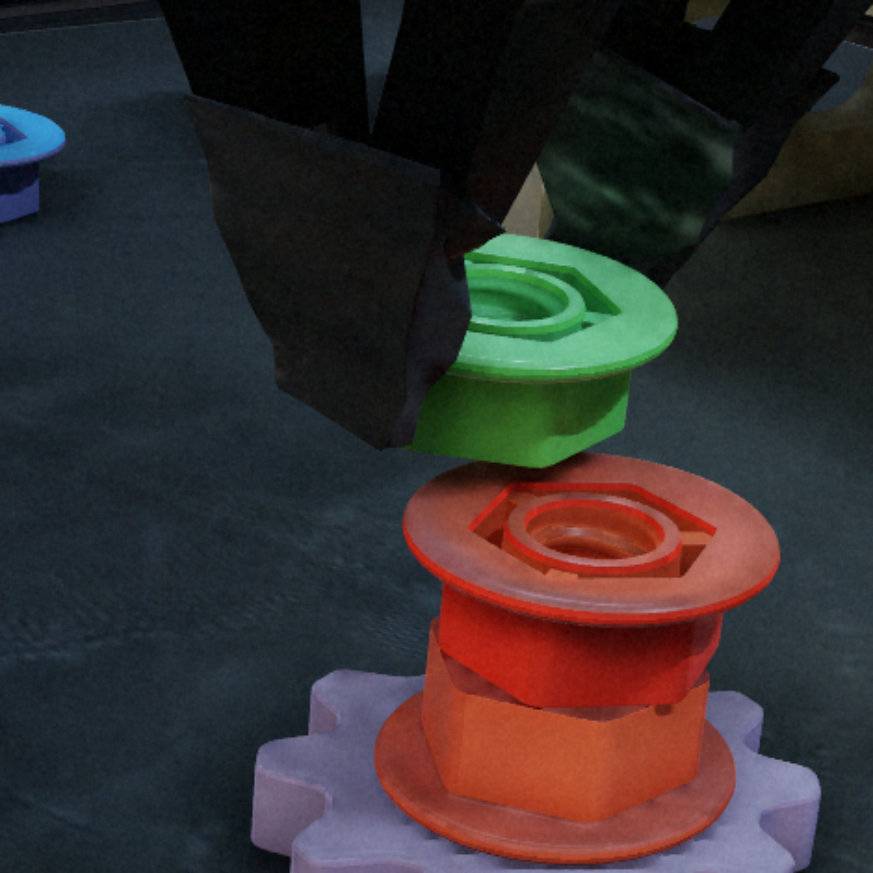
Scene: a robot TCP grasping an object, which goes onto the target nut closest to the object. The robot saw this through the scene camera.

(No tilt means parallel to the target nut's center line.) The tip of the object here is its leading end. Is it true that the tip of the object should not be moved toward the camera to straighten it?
No
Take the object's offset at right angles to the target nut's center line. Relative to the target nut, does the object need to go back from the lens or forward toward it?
Forward toward the lens, 18.7 mm.
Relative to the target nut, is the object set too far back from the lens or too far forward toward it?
Too far back from the lens, 18.7 mm.
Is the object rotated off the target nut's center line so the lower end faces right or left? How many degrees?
0°
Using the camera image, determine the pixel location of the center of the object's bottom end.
[489, 410]
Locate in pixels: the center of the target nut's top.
[595, 522]
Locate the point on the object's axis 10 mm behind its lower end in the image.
[498, 317]
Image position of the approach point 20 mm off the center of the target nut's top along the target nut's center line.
[618, 321]
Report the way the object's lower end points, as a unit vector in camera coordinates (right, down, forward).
[-0.17, 0.90, 0.40]
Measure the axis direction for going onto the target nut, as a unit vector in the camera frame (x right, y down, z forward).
[-0.16, 0.92, 0.36]
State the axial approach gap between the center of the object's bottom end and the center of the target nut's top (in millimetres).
2.5 mm
